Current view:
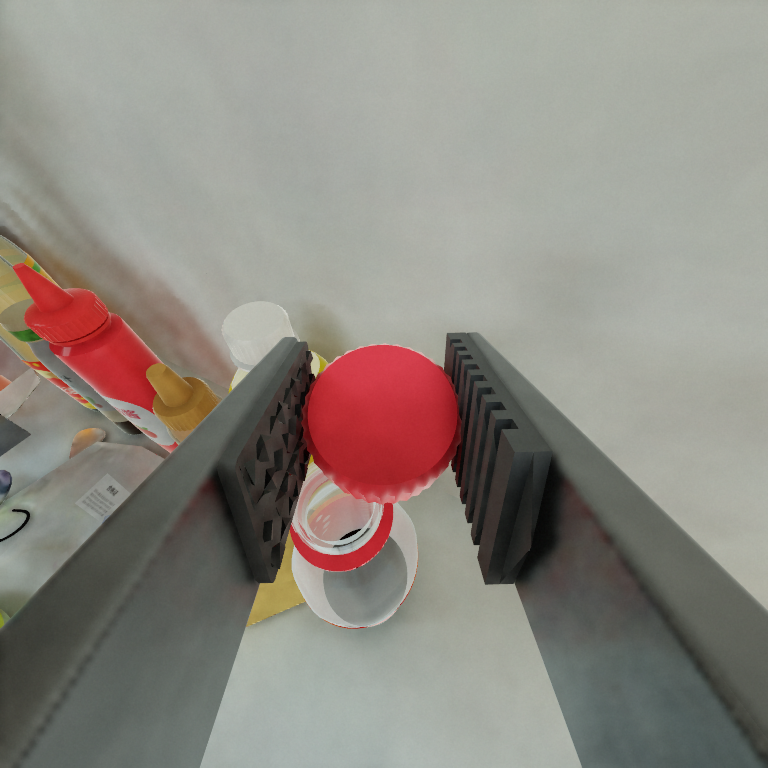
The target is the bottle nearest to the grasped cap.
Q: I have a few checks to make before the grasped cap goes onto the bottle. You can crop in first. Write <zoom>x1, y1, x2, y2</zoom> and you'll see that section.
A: <zoom>230, 350, 540, 660</zoom>
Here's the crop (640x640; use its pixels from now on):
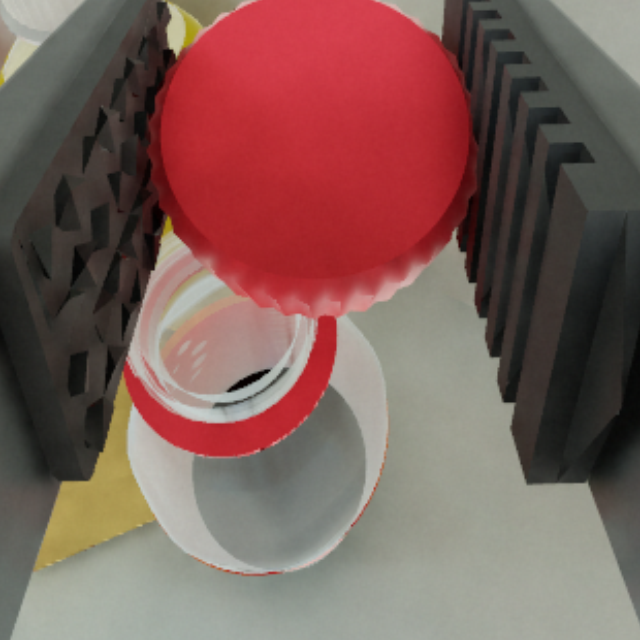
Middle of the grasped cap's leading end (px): (317, 173)
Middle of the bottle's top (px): (218, 302)
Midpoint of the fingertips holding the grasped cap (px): (314, 70)
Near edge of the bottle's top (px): (231, 406)
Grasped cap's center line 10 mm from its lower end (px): (315, 143)
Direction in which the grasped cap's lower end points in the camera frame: [0.01, 0.44, 0.90]
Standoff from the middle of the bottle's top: 23 mm
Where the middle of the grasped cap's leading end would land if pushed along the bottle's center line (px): (317, 252)
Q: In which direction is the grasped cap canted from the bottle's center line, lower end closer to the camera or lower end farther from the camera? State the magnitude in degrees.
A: 11.1 degrees farther
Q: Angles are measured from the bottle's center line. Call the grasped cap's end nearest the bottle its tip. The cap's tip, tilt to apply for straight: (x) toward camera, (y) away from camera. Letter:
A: x
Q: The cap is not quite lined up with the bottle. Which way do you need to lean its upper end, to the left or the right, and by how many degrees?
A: To the right, 3.0°
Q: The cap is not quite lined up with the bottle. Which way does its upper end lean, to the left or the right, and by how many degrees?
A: To the left, 3.0°
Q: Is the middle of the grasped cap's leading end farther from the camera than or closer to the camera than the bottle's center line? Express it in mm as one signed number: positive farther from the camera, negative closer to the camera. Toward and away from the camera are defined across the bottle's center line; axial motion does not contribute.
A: 4
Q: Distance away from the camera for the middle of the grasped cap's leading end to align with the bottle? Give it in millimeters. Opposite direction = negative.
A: -4
